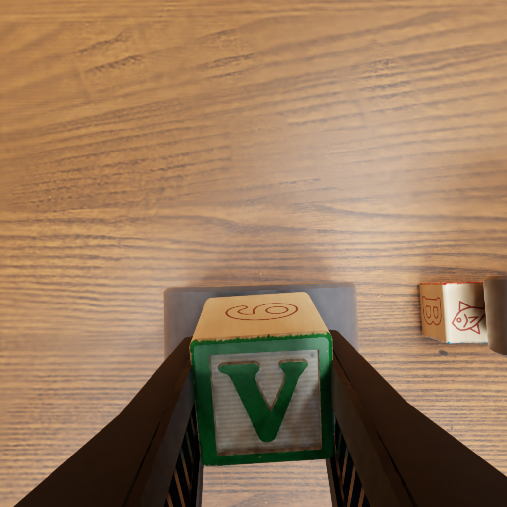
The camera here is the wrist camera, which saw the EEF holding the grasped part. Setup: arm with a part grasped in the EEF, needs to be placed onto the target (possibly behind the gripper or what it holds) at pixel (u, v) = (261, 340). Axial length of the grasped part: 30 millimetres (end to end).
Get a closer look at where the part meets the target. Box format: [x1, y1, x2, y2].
[130, 240, 340, 450]
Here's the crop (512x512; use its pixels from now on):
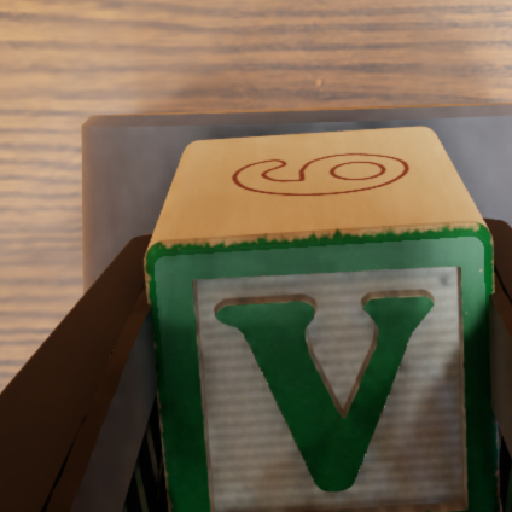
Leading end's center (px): (316, 250)
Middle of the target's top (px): (321, 244)
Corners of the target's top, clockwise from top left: (247, 116), (385, 111), (396, 375), (254, 379)
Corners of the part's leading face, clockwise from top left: (181, 139), (436, 122), (445, 357), (202, 372)
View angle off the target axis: 9°
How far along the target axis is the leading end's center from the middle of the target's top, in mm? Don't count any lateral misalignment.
Hard to tell from nearly end-on: about 0 to 9 mm. A side view would settle it.
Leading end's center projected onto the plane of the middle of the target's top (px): (316, 244)
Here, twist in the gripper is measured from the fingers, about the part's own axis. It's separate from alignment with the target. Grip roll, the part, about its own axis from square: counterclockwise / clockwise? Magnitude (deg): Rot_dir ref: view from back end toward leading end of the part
Counterclockwise, 1°
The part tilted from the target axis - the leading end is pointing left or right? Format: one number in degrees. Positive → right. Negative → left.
-1
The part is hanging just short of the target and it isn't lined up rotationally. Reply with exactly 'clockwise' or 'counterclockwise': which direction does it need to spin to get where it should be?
clockwise
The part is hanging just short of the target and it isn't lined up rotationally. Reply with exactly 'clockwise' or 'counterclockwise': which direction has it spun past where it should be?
counterclockwise
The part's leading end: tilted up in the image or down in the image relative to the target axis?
Up
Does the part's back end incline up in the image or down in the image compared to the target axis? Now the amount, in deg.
Down, 15°
